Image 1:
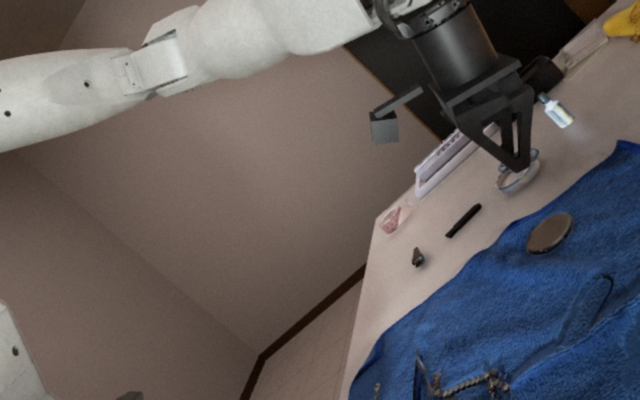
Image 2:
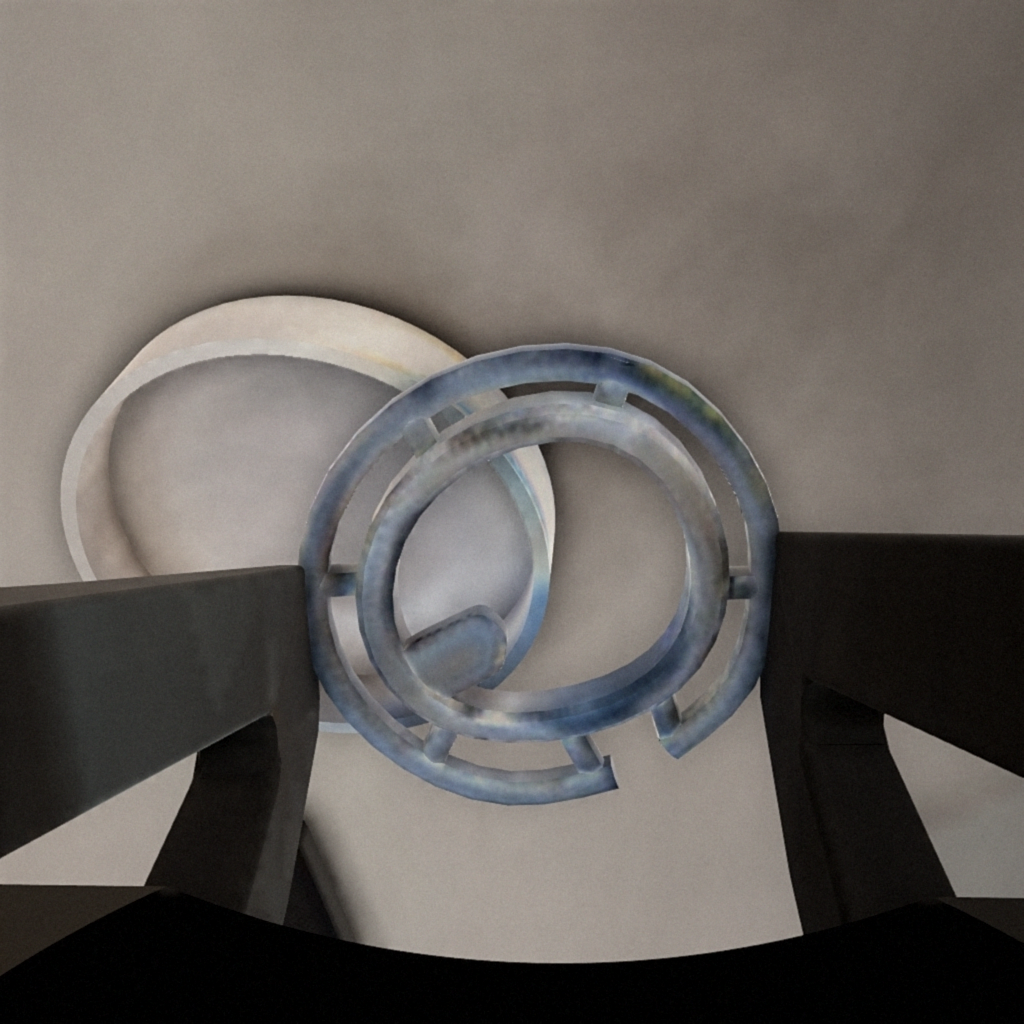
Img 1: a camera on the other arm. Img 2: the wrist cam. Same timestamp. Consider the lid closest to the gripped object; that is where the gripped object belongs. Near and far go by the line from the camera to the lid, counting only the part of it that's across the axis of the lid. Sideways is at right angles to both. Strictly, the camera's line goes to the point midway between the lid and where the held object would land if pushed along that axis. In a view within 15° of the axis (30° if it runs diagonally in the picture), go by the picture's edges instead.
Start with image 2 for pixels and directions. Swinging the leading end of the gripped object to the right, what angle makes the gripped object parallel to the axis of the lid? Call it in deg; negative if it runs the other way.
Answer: 1
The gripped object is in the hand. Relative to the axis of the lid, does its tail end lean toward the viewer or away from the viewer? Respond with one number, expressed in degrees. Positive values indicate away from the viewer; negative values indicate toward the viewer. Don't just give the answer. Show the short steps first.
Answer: If it were straight, the gripped object would be seen about 40° from end-on
It's seen about 26° from end-on
Its tail end leans 40 - 26 = 14° toward the viewer, so its leading end points away from the viewer
Final answer: -14
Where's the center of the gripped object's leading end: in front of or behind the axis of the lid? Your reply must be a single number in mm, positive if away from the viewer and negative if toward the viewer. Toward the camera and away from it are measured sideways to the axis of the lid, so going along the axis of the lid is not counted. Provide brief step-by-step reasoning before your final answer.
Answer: Image 2: leading end at (546, 584), lid at (303, 559)
Image 1: leading end at (518, 162), lid at (513, 171)
Let g be the gap along the axis, d the offset away from image 2's camera, and s the offset to the right in image 2
s ≈ 21.0 mm
In image 2 it looks -5.4 mm out along the axis: 0.67 g + 0.74 d - 0.1 s = -5.4
In image 1 it looks -9.5 mm across the axis (down is positive): 0.96 d + 0.29 s = -9.5
Solving: g = 13.0 mm, d = -16.2 mm
Final answer: -16.2
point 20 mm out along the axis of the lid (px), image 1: (500, 158)
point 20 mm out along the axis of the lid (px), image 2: (239, 709)
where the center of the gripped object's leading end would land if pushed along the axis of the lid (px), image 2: (561, 491)
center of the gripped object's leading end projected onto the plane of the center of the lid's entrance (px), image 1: (528, 171)
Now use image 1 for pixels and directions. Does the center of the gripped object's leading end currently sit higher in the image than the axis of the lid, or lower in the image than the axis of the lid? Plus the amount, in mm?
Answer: higher, 9.8 mm
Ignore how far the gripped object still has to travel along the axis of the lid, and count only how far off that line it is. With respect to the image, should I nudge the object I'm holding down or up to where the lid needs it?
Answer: down
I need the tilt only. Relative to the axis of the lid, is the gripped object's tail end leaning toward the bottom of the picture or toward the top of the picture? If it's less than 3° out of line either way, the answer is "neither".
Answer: up
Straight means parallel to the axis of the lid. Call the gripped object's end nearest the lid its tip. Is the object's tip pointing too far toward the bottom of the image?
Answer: Yes
